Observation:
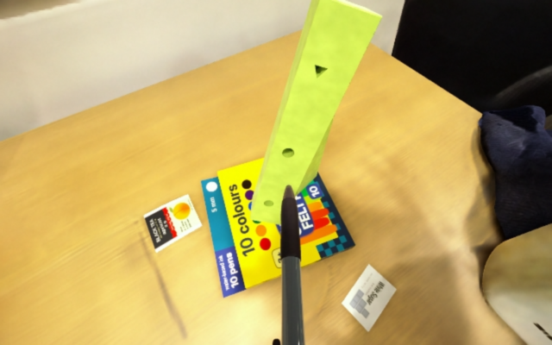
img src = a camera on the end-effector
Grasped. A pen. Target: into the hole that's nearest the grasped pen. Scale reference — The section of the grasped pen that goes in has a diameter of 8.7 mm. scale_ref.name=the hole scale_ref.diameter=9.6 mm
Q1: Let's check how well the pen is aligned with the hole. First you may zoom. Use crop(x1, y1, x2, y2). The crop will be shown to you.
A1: crop(220, 130, 330, 240)
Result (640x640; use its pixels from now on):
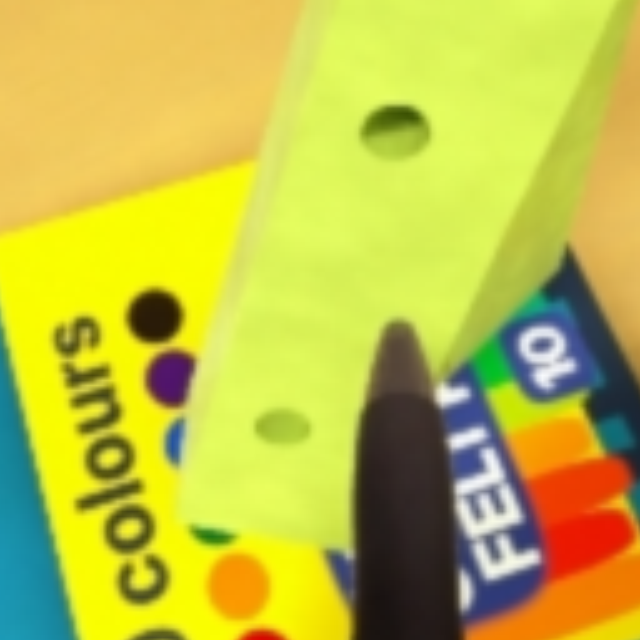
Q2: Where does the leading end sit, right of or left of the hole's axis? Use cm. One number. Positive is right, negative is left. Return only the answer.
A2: -0.03
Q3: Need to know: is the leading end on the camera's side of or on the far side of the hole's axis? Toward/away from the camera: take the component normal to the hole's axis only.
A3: Far side
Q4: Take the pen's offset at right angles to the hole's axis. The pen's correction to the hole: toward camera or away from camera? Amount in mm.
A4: Toward camera, 2.9 mm.
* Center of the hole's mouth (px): [395, 133]
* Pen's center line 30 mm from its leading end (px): [403, 542]
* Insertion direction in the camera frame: [0.02, -0.68, 0.73]
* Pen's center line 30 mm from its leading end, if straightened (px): [405, 543]
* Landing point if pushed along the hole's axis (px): [393, 150]
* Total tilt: 0 degrees
